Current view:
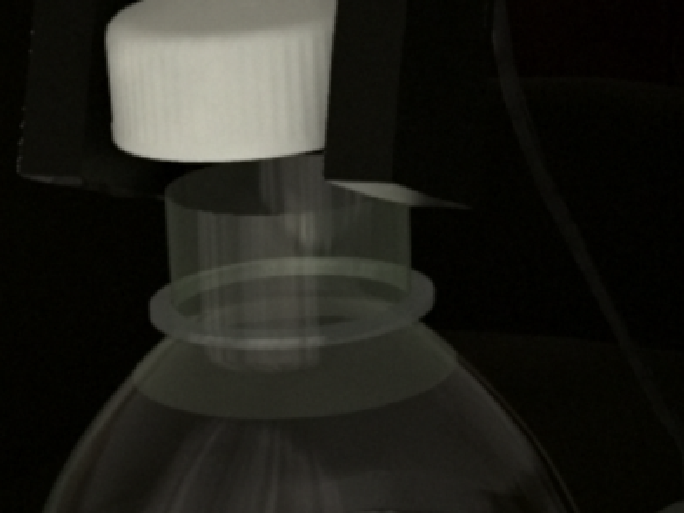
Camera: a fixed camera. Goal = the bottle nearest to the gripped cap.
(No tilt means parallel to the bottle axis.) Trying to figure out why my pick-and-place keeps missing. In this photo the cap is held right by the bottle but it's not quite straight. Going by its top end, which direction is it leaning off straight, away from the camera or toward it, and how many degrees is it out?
Toward the camera, 2°
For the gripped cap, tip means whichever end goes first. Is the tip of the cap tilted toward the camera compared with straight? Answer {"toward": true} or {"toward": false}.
{"toward": false}
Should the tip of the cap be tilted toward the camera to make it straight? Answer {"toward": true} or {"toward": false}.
{"toward": true}
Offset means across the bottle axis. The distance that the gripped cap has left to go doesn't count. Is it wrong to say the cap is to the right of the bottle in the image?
Yes
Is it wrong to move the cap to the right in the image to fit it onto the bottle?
No
